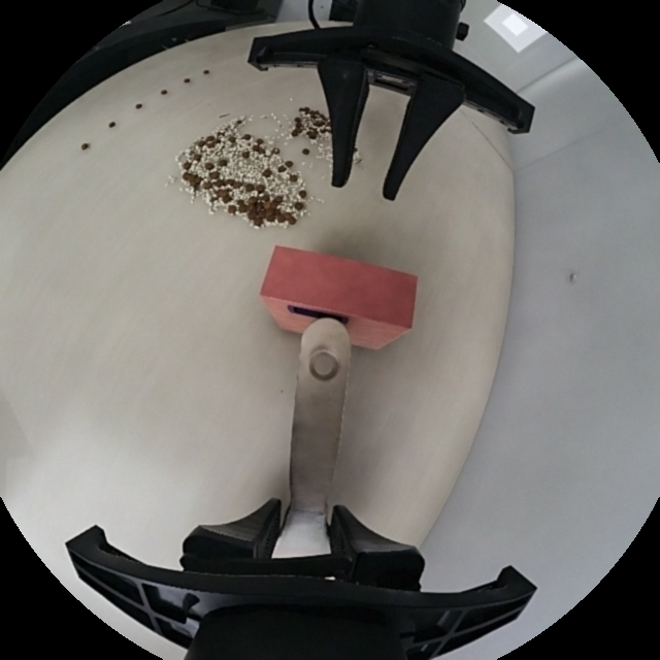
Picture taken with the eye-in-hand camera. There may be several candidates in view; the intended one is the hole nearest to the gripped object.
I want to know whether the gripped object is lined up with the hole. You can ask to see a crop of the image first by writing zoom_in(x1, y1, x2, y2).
zoom_in(180, 260, 460, 540)
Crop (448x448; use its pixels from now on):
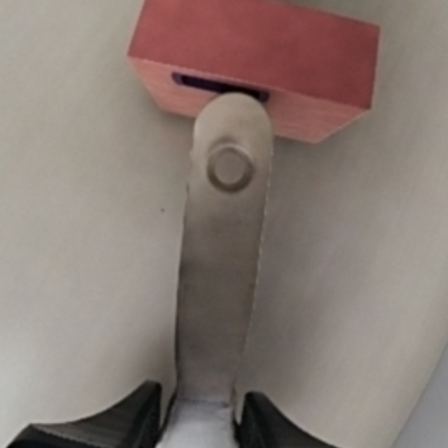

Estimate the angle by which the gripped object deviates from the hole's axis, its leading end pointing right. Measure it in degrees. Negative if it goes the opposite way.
-6

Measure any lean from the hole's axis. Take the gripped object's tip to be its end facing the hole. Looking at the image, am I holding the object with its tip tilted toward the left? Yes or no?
Yes

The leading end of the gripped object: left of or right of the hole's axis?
right

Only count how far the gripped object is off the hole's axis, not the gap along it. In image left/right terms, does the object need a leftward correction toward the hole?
Yes

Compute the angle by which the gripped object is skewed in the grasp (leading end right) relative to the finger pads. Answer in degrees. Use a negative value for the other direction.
-1

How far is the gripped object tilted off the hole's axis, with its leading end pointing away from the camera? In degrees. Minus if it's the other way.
-5

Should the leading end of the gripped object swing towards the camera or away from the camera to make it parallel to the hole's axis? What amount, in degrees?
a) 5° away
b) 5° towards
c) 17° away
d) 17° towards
a

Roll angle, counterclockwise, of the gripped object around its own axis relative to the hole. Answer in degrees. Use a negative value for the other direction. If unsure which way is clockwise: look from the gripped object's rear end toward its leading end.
-1

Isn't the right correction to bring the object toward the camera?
No

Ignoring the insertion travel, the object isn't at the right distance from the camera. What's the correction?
Move it farther from the camera.
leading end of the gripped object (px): [238, 93]
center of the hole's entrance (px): [220, 87]
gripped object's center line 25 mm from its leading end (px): [229, 174]
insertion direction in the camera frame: [0.21, -0.95, 0.22]
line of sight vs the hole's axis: 75°
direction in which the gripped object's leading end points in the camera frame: [0.11, -0.99, 0.12]
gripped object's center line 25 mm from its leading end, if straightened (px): [220, 172]
